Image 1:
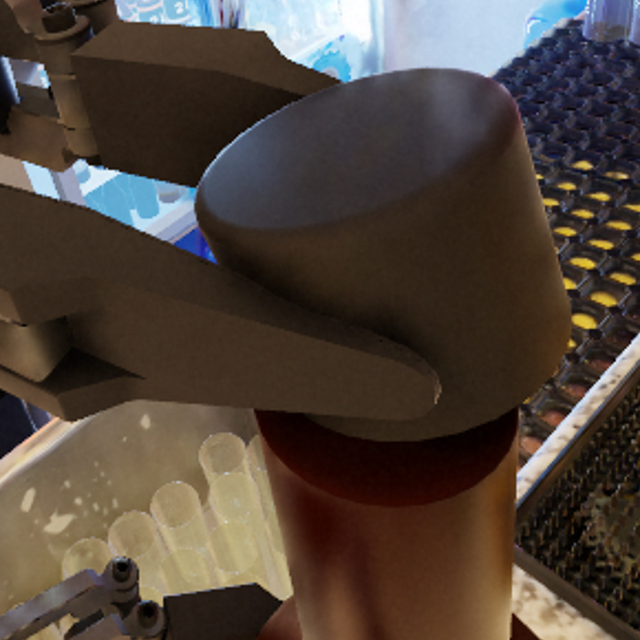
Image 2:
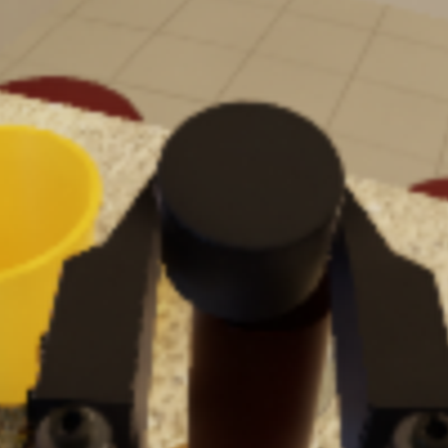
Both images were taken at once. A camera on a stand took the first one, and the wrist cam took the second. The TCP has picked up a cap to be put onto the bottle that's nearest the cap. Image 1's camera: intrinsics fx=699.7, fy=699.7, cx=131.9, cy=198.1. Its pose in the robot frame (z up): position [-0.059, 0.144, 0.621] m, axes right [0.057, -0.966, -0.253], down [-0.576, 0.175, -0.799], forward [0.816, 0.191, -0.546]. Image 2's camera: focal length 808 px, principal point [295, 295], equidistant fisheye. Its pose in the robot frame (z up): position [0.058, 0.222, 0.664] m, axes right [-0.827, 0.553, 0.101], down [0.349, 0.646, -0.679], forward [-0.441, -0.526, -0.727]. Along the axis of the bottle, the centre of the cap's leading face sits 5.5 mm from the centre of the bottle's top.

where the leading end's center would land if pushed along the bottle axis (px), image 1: [409, 360]
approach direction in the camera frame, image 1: [0.25, 0.80, 0.55]
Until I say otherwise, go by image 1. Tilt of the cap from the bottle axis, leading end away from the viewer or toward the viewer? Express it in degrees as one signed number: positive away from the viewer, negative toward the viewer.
-5.2
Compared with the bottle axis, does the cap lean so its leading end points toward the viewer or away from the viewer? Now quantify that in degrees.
toward, 5.2°
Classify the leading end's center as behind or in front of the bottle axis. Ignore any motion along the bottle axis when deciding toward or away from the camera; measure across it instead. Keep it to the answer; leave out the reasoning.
behind
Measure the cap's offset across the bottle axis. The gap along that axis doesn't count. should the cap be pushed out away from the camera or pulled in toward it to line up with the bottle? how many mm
pulled in toward the camera, 4 mm
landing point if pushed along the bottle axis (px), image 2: [241, 267]
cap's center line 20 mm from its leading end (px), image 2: [249, 182]
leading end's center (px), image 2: [243, 246]
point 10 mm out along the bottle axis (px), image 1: [371, 321]
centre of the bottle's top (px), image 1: [377, 384]
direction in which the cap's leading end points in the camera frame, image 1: [0.44, 0.81, 0.38]
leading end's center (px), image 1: [408, 326]
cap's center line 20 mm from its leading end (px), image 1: [349, 176]
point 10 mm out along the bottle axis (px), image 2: [270, 238]
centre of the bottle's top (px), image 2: [266, 276]
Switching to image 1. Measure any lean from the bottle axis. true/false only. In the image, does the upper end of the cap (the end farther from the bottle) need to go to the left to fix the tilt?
false
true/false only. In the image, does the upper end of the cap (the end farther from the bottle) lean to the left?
true
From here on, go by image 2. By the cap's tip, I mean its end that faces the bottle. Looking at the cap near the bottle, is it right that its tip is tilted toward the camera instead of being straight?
No
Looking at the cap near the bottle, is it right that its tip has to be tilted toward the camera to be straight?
Yes
